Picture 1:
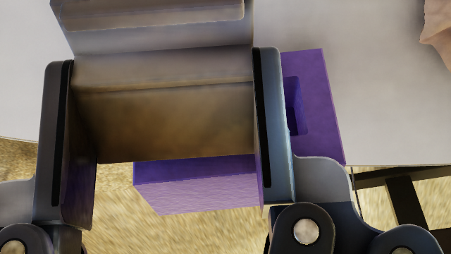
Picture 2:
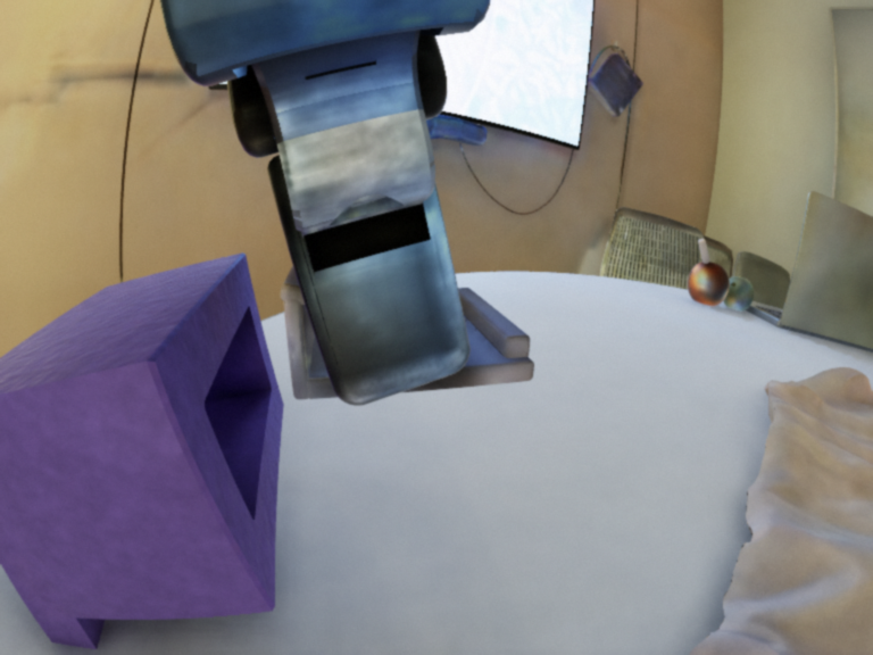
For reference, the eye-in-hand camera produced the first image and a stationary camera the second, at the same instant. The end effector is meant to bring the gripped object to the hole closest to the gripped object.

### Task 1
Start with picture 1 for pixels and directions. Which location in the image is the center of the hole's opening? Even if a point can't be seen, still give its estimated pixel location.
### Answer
[232, 111]
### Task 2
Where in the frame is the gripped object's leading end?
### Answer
[177, 129]
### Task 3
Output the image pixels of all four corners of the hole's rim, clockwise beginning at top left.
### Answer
[161, 90], [298, 75], [308, 134], [162, 149]
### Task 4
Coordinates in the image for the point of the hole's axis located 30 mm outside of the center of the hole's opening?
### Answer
[225, 57]
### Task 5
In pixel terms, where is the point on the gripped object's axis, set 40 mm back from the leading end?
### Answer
[152, 25]
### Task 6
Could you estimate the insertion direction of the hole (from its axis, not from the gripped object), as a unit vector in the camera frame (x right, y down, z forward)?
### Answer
[0.07, 0.42, 0.91]
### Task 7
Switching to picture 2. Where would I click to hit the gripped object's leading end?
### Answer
[295, 308]
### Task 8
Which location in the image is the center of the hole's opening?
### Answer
[247, 393]
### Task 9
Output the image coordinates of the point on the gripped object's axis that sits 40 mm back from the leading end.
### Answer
[486, 299]
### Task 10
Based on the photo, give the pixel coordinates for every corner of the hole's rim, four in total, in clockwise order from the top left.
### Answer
[249, 304], [271, 388], [254, 522], [203, 404]
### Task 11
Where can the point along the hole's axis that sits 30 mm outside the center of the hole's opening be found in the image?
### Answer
[411, 360]
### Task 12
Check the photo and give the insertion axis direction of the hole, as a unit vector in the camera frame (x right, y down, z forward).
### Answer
[-0.96, 0.19, -0.21]
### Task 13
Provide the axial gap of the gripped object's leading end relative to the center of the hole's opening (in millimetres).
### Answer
10.5 mm
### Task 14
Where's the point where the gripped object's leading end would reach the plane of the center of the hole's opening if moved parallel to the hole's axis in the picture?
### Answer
[246, 318]
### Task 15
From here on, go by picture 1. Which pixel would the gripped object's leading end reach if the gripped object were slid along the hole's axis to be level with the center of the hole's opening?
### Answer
[183, 144]
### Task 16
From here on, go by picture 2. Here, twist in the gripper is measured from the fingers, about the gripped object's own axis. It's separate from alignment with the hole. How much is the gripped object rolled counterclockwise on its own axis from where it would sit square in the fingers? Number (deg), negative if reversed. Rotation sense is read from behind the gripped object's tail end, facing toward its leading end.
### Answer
1
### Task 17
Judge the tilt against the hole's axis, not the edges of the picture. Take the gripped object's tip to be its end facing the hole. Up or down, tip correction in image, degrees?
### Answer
Down 8°
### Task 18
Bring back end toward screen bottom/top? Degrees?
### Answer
Toward screen top, 8°
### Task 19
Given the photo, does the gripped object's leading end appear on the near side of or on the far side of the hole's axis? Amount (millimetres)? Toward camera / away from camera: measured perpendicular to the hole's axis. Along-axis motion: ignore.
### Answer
far side, 11.5 mm
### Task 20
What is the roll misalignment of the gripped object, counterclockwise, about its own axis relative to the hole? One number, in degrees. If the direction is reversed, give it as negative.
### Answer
-1
